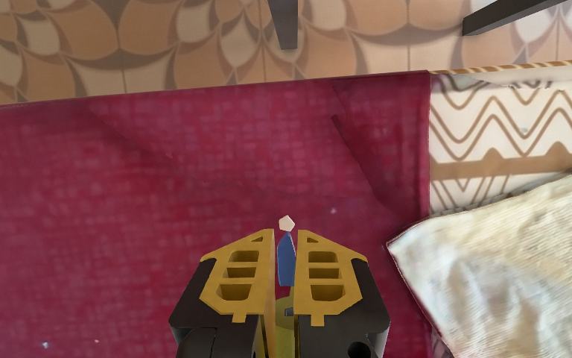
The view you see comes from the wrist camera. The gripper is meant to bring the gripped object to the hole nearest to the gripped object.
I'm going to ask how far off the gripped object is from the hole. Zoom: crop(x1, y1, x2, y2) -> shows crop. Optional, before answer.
crop(210, 188, 380, 358)
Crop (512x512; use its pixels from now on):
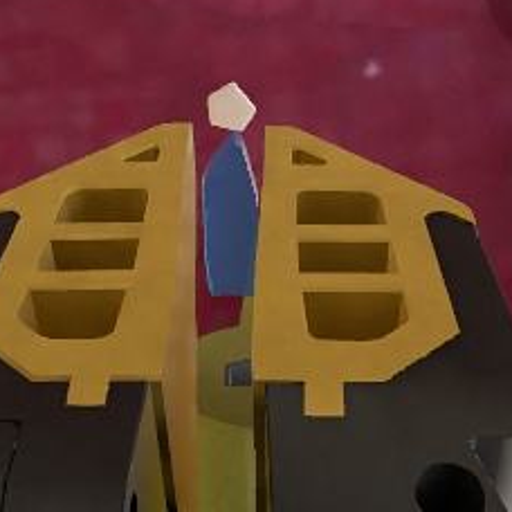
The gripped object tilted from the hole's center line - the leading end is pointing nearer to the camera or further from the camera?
Further
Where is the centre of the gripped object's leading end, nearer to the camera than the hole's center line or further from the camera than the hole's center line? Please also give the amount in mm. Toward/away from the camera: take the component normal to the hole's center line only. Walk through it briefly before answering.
Leading end at [234, 290], hole at [268, 371]
Gap along the axis ≈ 17.2 mm
Pushed straight in, it lands at [237, 390]
Its miss has a component of 18.1 px nearer to the camera
Scale that way ≈ 3.2 px/mm
Offset = 18.1 / 3.2 = 5.7 mm
Answer: Nearer, 5.7 mm
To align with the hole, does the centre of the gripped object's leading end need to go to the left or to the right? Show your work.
Leading end at [234, 290], hole at [268, 371]
Gap along the axis ≈ 17.2 mm
Pushed straight in, it lands at [237, 390]
Its miss has a component of 31.7 px to the left
Scale that way ≈ 6.13 px/mm
Offset = 31.7 / 6.13 = 5.2 mm
Answer: Right
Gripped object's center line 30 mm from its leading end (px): [229, 147]
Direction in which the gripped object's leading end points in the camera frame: [0.03, 0.83, 0.55]
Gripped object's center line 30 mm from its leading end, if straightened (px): [230, 107]
